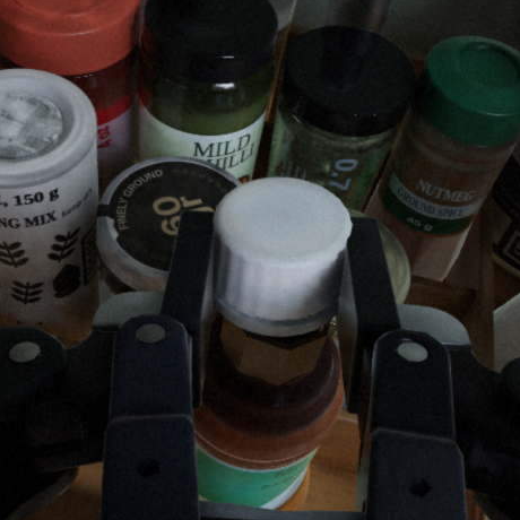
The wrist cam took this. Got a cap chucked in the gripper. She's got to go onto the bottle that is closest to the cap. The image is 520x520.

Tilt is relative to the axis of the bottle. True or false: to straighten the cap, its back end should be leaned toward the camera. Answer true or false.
true
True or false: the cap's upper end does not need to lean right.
false
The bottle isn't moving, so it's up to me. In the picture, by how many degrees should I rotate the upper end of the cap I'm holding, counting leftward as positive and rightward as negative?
-7°
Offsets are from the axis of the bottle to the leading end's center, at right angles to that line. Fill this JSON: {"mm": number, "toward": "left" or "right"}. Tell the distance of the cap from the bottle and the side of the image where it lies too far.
{"mm": 2.2, "toward": "left"}
